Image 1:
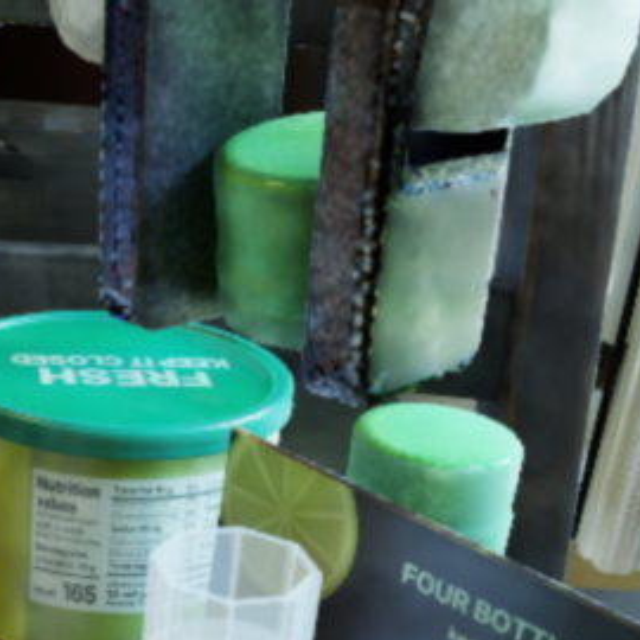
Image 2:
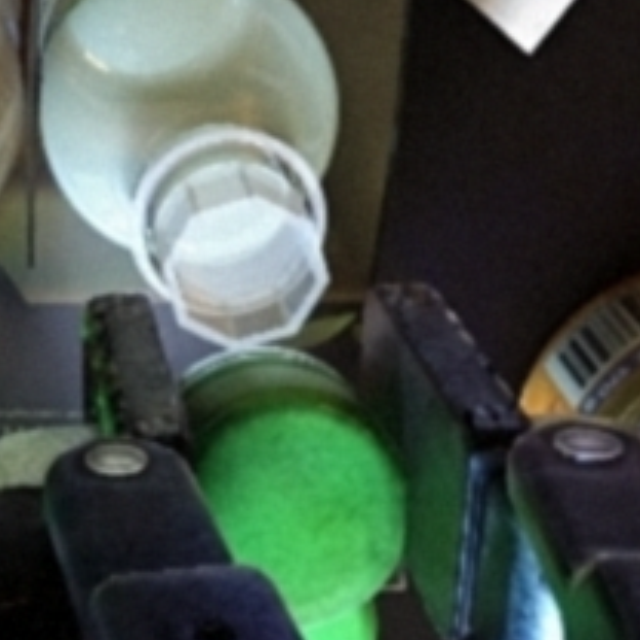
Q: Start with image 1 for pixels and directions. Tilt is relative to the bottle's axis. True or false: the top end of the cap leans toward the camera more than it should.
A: True

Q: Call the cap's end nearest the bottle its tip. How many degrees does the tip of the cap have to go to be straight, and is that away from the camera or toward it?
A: 8.7°, toward the camera

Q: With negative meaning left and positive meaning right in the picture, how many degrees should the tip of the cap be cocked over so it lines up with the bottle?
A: -8.9°

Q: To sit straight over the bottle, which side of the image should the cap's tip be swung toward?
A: Left

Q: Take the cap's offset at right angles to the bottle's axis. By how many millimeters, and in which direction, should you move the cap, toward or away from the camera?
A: 5.3 mm toward the camera

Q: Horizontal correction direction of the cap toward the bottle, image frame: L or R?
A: L

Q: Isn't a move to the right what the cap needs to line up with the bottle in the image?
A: No

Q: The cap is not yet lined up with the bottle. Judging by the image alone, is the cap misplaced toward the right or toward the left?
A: Toward the right
